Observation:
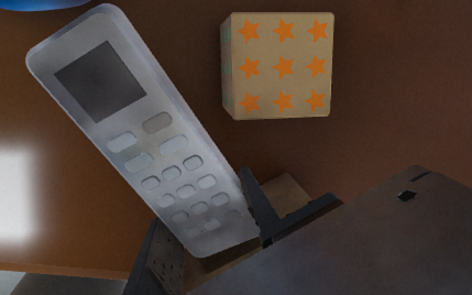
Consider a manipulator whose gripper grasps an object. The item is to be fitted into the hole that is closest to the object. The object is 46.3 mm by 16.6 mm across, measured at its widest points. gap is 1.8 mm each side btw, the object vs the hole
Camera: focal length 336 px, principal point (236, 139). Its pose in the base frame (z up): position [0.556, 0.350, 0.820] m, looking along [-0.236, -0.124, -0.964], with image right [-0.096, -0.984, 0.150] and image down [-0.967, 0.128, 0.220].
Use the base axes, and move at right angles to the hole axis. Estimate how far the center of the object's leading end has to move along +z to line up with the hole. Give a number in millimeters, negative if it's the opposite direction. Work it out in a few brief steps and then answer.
Move right ≈ -0.9 mm, along [0.34, -0.93, -0.12]
Move to the far side ≈ -4.2 mm, along [-0.04, 0.12, -0.99]
z: -0.9 × -0.12 + -4.2 × -0.99 = 4.3 mm
Final answer: 4.3
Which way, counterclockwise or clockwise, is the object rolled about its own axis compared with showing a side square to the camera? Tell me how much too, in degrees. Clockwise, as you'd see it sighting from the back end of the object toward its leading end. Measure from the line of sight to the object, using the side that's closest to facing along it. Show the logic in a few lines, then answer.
Across its leading end, its midline runs from (201, 251) to (264, 226)
Square to the camera, that would run from (204, 263) to (259, 215)
So it's rolled about 27° clockwise
Final answer: clockwise, 27°
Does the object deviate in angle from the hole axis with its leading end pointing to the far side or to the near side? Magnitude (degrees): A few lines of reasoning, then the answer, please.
If it were straight, the object would be seen about 61° from end-on
It's seen about 50° from end-on
Its back end leans 61 - 50 = 11° to the near side, so its leading end points to the far side
Final answer: far side, 11°
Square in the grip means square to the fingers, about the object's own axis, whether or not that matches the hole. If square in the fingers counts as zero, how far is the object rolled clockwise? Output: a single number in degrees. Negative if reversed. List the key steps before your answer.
Across its leading end, its midline runs from (201, 251) to (264, 226)
Square in the fingers, that would run from (201, 256) to (263, 220)
So it's rolled about 12° clockwise
Final answer: 12
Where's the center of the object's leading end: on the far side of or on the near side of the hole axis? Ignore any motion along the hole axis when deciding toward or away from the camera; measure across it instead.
far side
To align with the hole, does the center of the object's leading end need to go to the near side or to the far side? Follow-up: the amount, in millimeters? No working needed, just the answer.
near side, 4.2 mm
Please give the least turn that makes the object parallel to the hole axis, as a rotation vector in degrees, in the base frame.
[-4, 10, -6]
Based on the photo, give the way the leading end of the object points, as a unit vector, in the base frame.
[-0.88, -0.43, -0.19]
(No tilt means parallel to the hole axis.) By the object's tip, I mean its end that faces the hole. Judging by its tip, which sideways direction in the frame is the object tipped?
Right
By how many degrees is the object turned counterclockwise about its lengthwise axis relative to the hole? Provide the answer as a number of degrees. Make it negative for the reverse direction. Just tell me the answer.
-15
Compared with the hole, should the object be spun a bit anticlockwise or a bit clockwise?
anticlockwise
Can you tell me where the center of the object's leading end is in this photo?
(232, 239)
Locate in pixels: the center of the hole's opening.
(235, 247)
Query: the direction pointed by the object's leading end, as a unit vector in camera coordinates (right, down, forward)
[0.48, 0.75, 0.45]
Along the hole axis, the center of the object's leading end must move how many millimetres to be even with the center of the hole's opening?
3.5 mm
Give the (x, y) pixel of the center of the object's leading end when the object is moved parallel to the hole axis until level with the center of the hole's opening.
(234, 243)
